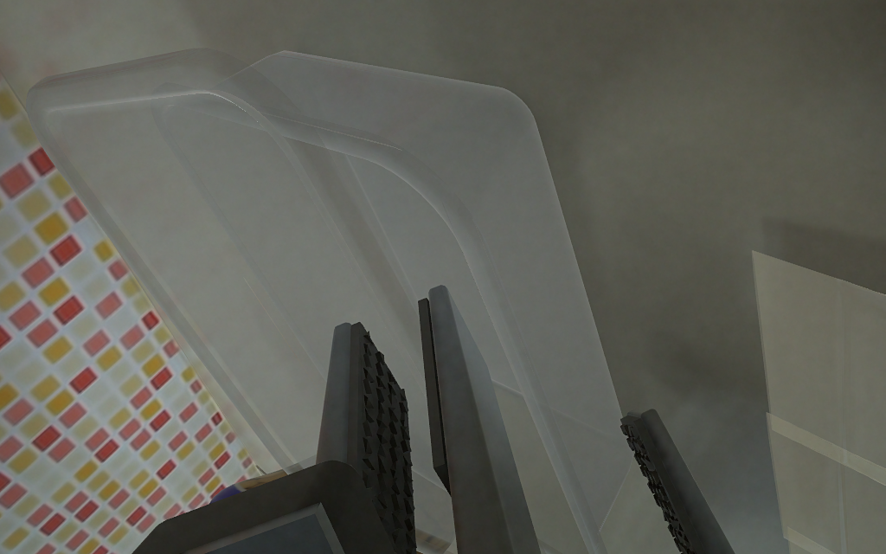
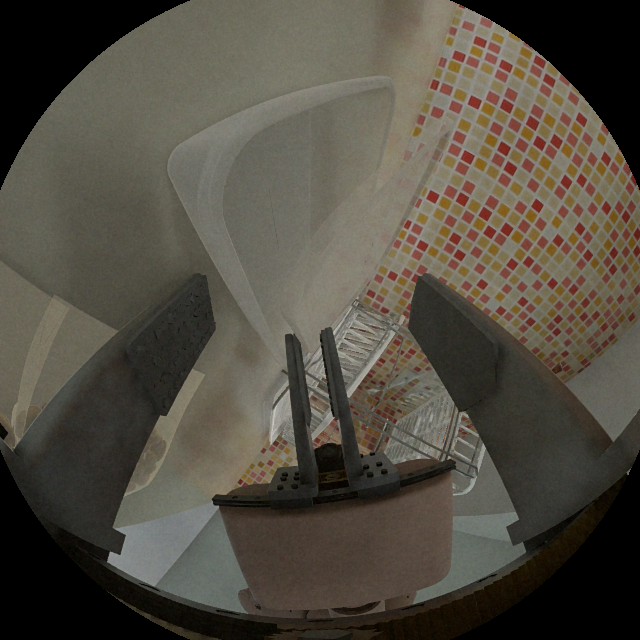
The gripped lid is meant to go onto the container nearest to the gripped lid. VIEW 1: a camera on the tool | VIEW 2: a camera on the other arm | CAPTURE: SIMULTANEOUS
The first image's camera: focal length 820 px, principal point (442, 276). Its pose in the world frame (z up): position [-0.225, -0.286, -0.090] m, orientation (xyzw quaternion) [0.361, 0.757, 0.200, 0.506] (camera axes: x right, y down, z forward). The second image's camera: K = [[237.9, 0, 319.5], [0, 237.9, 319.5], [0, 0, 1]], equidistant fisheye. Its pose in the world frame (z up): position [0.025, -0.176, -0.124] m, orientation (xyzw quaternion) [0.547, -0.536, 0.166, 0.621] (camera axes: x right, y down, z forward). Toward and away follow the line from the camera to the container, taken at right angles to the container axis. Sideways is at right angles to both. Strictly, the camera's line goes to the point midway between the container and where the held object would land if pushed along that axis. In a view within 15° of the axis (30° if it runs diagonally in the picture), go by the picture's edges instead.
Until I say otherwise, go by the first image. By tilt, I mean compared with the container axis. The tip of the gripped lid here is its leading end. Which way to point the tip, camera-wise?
Toward the camera.

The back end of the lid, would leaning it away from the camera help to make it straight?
Yes

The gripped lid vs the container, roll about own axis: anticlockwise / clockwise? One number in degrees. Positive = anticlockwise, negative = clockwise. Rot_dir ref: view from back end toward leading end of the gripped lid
9

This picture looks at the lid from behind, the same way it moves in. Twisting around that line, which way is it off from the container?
Counterclockwise.

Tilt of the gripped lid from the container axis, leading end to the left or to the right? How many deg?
0 deg

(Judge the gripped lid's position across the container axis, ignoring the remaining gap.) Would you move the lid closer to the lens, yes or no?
No

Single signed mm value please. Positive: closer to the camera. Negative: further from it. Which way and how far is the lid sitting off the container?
1

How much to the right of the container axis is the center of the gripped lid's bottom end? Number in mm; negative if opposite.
-20

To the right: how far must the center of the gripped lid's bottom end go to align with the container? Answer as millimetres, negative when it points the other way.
20
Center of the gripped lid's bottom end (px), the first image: (297, 348)
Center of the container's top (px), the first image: (388, 358)
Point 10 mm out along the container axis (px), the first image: (364, 384)
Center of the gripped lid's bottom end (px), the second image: (362, 262)
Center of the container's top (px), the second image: (330, 248)
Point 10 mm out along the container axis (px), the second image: (346, 257)
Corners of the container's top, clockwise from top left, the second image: (170, 156), (403, 75), (355, 266), (283, 370)
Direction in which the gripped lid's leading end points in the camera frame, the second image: [-0.79, -0.60, 0.13]
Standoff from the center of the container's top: 16 mm
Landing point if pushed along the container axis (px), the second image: (339, 250)
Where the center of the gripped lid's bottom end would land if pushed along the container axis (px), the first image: (337, 308)
